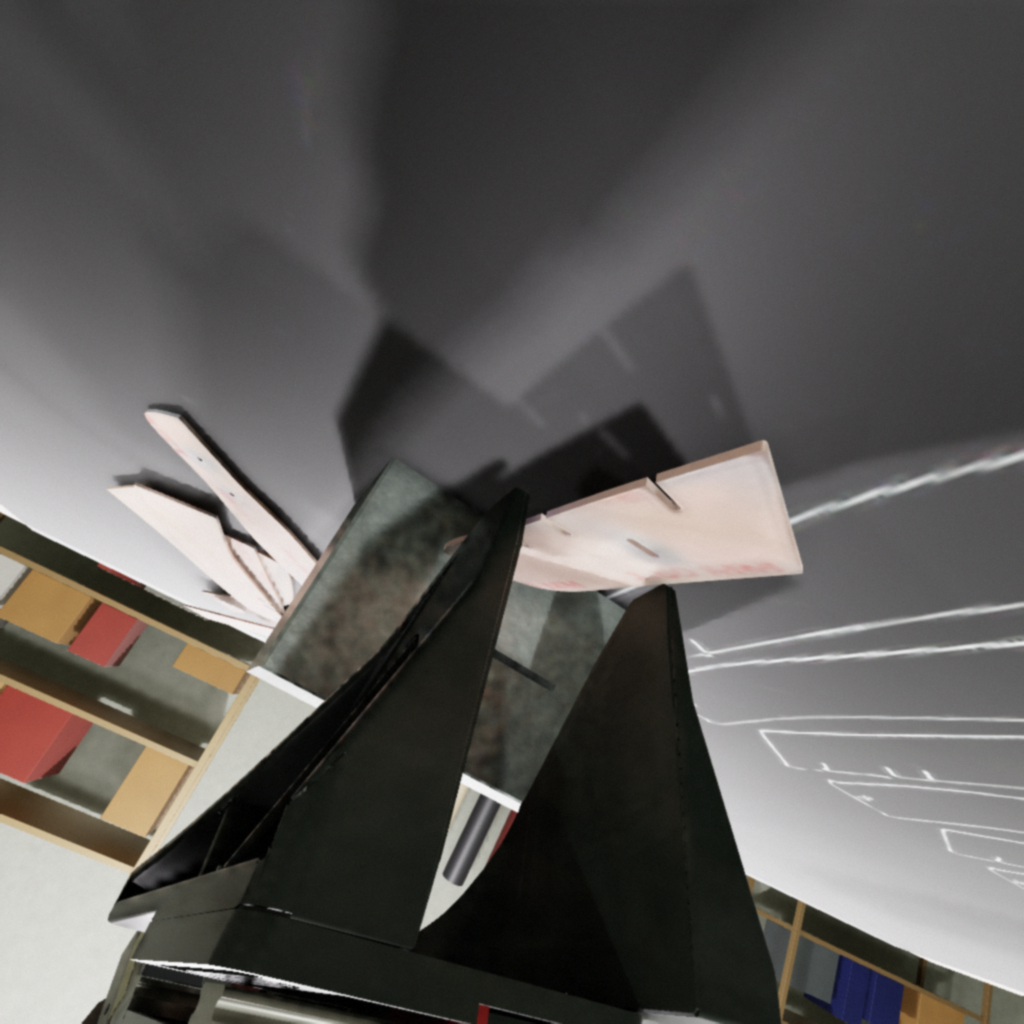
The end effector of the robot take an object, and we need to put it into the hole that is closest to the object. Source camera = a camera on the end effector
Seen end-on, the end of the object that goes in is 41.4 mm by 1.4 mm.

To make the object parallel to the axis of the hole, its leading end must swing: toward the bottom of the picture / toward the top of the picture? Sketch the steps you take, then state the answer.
Leading end at [496, 572]
50 mm back along its center line: [594, 549]
If it were straight, that would be at [592, 534]
The difference has a component of 15.3 px toward the bottom of the picture
At about 4.64 px/mm, that's 15.3 / 4.64 = 3.3 mm
Its back end leans asin(3.3 / 50) = 4° that way, so its leading end points toward the top of the picture
Final answer: Down

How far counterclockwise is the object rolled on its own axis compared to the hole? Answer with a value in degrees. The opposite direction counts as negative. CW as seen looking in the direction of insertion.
14
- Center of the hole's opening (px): [497, 655]
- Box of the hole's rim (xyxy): [435, 615, 555, 692]
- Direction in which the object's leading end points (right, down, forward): [-0.44, 0.19, 0.88]
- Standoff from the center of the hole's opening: 8.9 mm
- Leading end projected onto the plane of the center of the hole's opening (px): [484, 577]
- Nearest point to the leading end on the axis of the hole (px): [510, 653]
